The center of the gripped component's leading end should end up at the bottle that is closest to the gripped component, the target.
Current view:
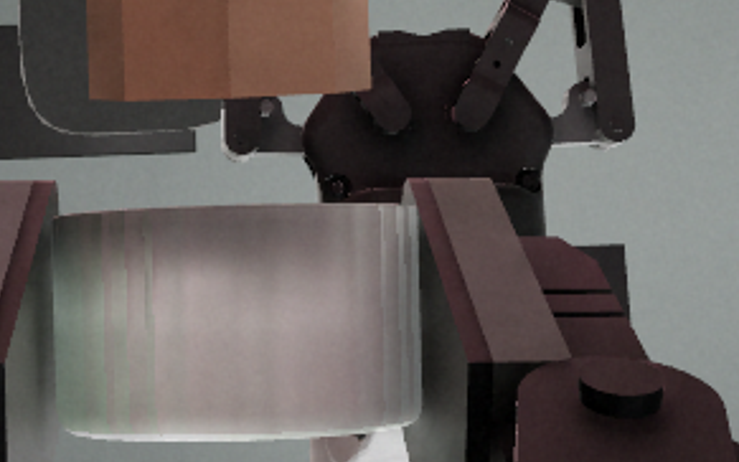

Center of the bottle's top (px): (231, 94)
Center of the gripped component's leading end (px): (235, 212)
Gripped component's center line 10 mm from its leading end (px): (239, 343)
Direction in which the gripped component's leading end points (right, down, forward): [-0.03, -0.98, 0.19]
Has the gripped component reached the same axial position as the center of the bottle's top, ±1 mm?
No
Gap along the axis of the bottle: 9 mm
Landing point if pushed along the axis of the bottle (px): (231, 98)
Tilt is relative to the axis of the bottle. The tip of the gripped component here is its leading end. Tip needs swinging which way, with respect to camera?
Toward the camera.
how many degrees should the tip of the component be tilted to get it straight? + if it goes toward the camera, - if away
+7.3°
